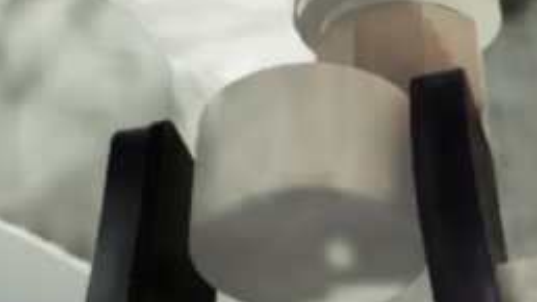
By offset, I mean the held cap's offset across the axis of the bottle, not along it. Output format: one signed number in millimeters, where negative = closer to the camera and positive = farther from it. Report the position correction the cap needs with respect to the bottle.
8
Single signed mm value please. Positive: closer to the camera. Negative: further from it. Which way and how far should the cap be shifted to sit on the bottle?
-8
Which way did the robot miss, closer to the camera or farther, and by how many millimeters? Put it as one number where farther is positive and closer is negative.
-8 mm
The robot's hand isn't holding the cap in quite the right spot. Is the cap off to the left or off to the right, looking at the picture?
It's off to the left.
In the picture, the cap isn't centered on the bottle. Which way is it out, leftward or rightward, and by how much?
Leftward, 13 mm
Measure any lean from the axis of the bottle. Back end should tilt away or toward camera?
away
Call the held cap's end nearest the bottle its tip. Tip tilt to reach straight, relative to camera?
12.3° toward the camera.
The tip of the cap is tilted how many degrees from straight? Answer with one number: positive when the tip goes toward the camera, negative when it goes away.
-12.3°
